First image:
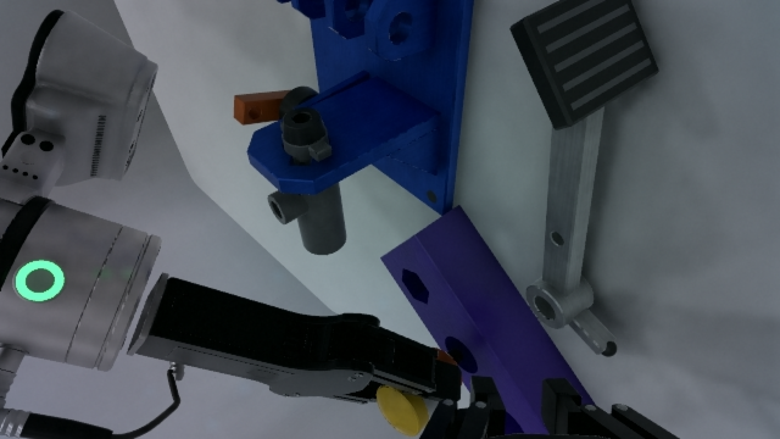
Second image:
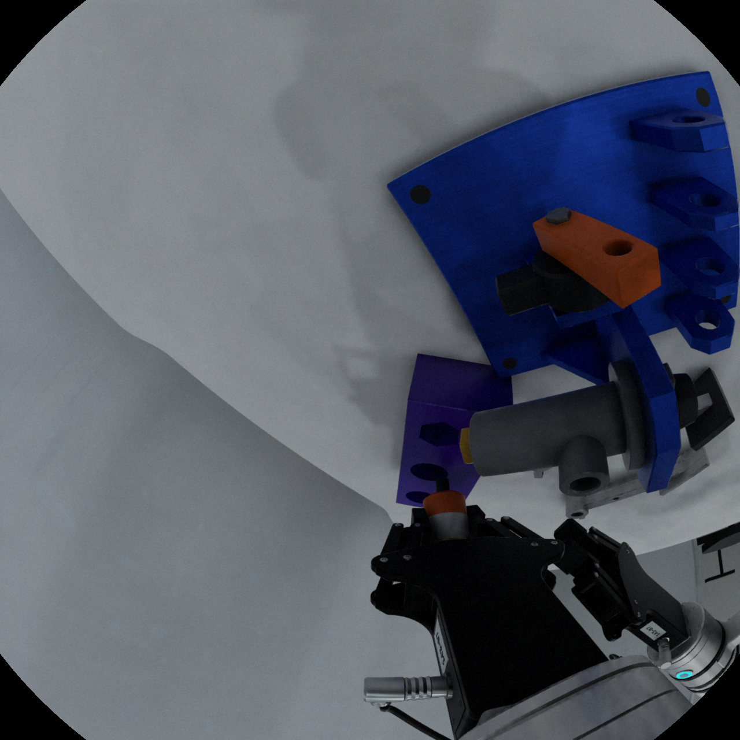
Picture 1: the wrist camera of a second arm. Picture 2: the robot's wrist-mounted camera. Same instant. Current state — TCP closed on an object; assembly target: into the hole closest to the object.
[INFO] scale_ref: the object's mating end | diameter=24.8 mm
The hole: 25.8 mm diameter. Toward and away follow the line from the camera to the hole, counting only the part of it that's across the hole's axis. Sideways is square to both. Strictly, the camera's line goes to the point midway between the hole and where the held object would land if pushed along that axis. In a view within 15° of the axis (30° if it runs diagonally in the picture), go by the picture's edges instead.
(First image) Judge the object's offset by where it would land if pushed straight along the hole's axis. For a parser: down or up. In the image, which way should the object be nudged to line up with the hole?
down
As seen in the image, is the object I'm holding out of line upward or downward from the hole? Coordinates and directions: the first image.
upward
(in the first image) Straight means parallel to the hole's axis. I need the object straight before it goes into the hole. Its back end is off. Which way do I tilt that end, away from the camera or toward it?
Away from the camera.
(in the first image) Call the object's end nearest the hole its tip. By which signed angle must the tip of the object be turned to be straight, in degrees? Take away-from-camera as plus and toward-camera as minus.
-13°
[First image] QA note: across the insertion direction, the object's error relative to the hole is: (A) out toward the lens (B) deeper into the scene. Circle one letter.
A
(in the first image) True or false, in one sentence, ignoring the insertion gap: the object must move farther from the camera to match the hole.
True, it must move farther from the camera.
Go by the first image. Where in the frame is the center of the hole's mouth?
(460, 355)
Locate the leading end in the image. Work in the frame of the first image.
(457, 354)
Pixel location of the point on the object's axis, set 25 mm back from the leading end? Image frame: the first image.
(430, 380)
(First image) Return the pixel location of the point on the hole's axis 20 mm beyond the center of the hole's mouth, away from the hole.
(436, 376)
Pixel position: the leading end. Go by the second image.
(441, 480)
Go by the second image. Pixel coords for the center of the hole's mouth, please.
(429, 472)
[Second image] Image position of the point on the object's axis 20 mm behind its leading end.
(444, 507)
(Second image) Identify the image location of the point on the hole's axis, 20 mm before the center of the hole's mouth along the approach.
(424, 499)
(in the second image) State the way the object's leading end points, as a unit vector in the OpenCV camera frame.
[0.02, -0.70, 0.71]
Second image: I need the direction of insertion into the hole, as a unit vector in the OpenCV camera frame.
[0.25, -0.70, 0.67]
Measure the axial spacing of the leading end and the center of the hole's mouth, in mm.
6
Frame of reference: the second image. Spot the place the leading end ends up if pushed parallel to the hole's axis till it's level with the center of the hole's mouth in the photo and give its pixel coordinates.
(443, 472)
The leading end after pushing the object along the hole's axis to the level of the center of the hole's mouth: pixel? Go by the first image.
(464, 348)
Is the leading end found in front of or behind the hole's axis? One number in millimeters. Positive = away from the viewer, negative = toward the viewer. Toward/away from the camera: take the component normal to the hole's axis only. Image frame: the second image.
-3
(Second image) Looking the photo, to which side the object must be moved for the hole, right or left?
Left
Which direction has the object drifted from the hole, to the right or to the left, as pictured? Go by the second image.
It has drifted to the right.
